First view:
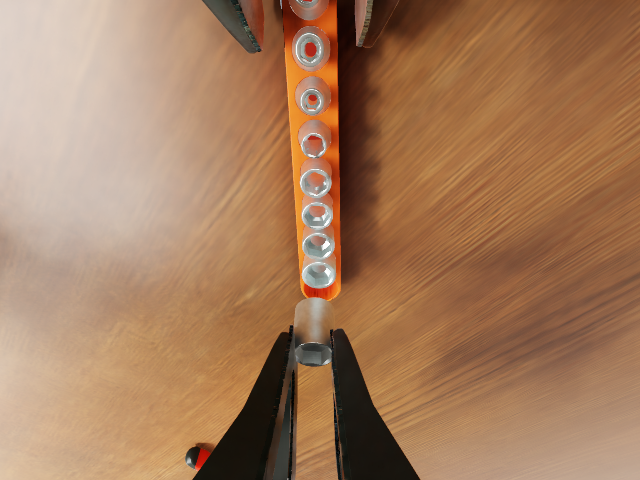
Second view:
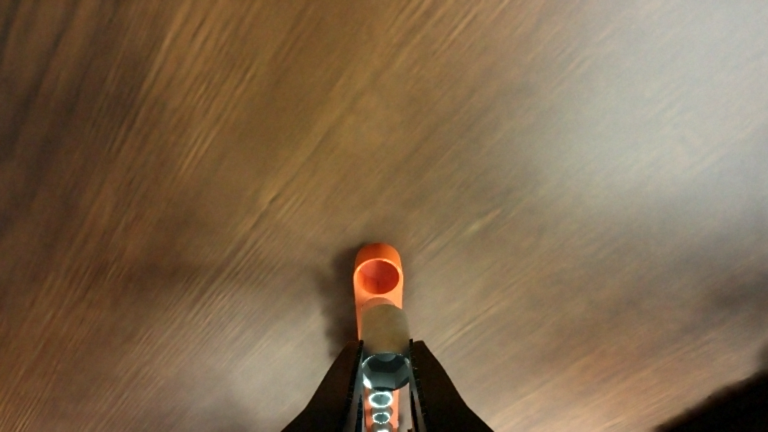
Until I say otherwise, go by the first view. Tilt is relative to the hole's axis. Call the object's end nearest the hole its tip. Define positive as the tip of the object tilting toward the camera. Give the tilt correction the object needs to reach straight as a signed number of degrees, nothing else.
-4.6

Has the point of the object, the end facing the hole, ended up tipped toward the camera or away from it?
Toward the camera

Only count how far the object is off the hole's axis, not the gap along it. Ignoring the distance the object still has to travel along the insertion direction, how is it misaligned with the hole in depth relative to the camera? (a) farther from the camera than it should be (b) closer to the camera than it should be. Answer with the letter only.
b

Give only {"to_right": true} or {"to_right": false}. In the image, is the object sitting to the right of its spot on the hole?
{"to_right": false}
